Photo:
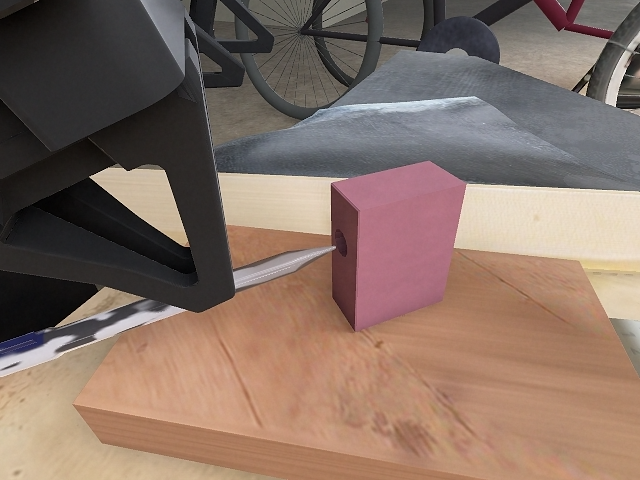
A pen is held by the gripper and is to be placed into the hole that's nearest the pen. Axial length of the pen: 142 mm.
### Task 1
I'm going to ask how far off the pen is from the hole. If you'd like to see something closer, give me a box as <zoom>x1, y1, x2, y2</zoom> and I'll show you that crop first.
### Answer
<zoom>250, 180, 380, 310</zoom>
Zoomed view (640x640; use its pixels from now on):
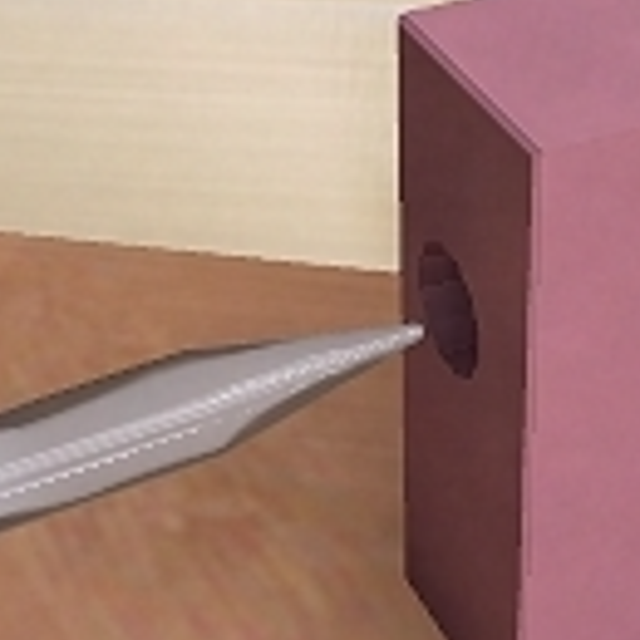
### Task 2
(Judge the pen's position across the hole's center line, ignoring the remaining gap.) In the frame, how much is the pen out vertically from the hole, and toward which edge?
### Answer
1 mm, toward the bottom edge
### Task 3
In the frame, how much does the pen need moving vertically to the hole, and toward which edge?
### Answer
1 mm, toward the top edge
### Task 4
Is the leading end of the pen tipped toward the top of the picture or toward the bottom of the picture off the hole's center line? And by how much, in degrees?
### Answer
Up, 3 degrees
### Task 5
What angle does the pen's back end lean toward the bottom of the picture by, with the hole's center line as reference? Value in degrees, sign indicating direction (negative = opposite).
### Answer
3
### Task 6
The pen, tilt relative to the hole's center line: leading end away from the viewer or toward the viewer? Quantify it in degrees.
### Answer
Toward, 14 degrees
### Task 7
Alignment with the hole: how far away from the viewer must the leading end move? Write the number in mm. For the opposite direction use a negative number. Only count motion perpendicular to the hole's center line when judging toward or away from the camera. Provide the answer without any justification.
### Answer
6
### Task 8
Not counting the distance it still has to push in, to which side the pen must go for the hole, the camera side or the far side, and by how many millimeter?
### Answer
To the far side, 6 mm.
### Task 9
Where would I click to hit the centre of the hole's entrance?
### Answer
(448, 310)
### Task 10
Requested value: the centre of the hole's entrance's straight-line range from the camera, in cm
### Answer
14.4 cm
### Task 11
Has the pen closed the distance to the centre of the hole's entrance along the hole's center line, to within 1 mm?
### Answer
No
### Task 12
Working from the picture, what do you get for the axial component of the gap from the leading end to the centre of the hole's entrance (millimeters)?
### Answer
5 mm
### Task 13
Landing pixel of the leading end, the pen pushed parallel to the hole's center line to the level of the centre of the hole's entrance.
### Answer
(481, 312)
